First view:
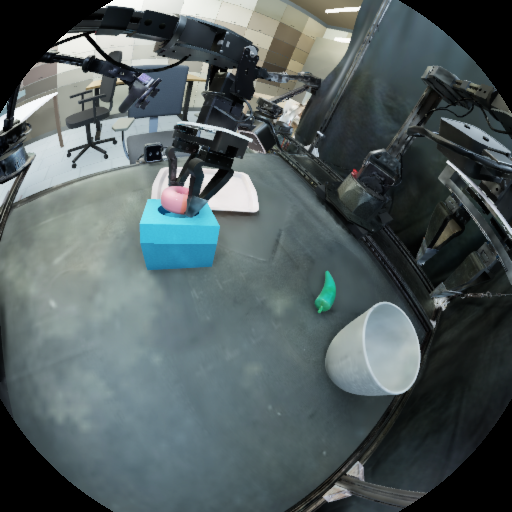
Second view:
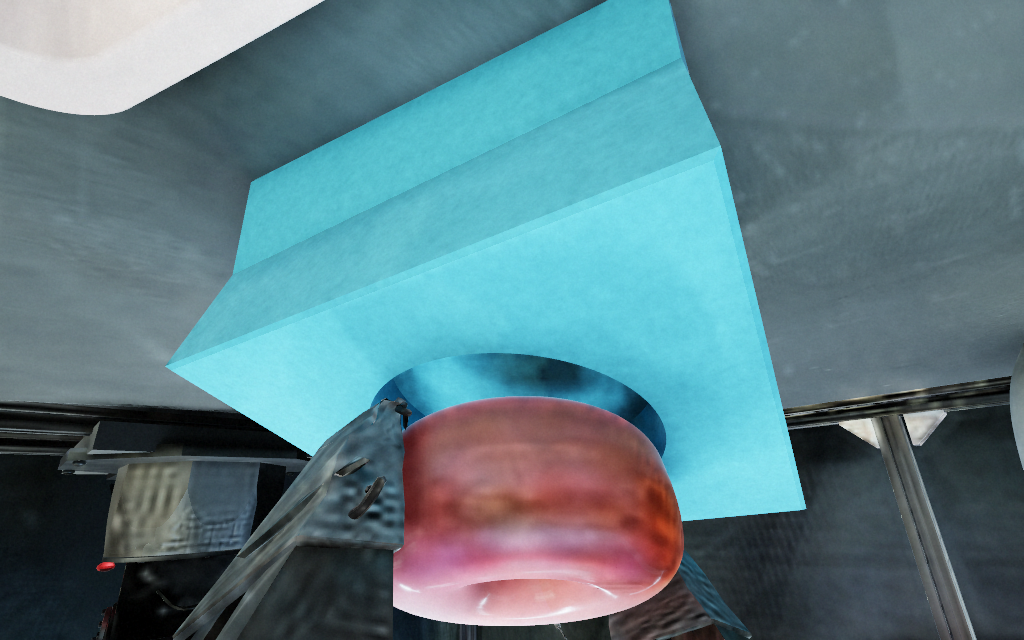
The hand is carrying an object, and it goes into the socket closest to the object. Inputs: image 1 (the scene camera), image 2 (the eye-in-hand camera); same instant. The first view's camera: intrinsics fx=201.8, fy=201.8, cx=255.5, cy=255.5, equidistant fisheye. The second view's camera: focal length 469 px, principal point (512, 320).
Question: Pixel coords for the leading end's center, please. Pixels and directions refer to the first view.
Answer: (179, 208)
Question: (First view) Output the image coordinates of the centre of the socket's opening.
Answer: (178, 209)
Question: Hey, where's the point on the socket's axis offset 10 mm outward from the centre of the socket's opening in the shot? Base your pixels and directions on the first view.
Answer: (179, 203)
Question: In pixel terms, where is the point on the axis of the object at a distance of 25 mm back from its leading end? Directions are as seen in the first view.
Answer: (182, 191)
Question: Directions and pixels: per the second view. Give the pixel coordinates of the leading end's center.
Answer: (517, 458)
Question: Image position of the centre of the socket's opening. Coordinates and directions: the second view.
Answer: (514, 444)
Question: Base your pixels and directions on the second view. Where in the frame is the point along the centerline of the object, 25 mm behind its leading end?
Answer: (521, 592)
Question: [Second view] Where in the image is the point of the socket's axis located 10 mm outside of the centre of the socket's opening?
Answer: (510, 490)
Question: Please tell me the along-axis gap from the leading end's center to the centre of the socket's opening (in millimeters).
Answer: 3.0 mm
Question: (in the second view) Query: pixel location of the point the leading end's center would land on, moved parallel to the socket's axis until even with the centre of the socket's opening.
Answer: (518, 445)
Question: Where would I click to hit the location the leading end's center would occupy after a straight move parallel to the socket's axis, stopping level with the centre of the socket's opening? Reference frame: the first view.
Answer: (179, 209)
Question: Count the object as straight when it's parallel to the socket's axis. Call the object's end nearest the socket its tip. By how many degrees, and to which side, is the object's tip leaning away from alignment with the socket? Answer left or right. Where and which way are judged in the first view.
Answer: 6 degrees, left
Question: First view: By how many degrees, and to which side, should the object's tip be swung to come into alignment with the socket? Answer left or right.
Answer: 6 degrees, right
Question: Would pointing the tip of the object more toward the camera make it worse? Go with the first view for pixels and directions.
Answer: No
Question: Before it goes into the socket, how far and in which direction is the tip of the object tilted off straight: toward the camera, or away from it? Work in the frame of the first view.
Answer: 3° away from the camera
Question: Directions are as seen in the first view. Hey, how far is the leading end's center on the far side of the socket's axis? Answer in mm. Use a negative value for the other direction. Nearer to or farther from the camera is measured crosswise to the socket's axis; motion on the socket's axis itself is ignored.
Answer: -0.3
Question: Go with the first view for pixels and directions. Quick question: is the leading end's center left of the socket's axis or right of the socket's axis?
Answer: Right
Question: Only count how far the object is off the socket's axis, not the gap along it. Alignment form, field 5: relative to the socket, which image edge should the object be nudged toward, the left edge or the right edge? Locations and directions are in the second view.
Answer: Left edge
